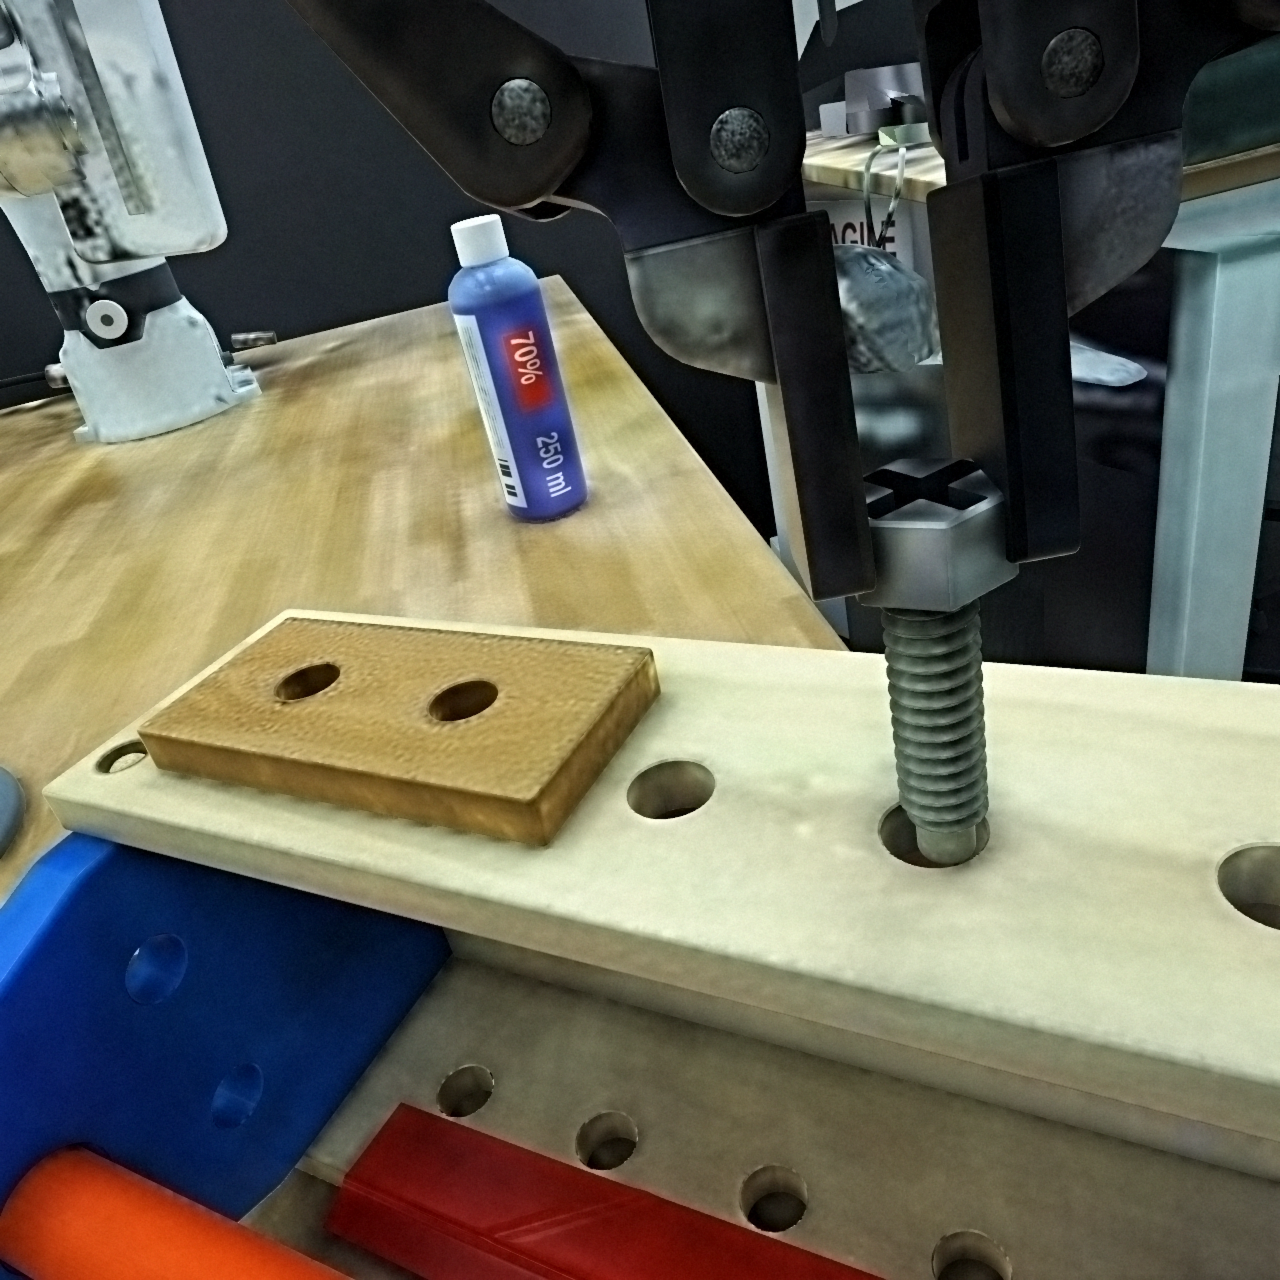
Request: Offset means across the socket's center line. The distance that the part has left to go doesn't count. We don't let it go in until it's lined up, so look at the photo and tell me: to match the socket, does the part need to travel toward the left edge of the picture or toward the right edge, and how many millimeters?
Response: Toward the left edge, 2 mm
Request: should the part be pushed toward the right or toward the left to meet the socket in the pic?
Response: toward the left
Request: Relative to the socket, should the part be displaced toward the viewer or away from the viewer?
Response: Away from the viewer
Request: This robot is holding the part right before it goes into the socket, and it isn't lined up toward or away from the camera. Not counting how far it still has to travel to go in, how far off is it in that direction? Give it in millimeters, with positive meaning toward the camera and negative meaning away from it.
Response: +4 mm
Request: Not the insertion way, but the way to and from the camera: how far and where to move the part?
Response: 4 mm farther from the camera
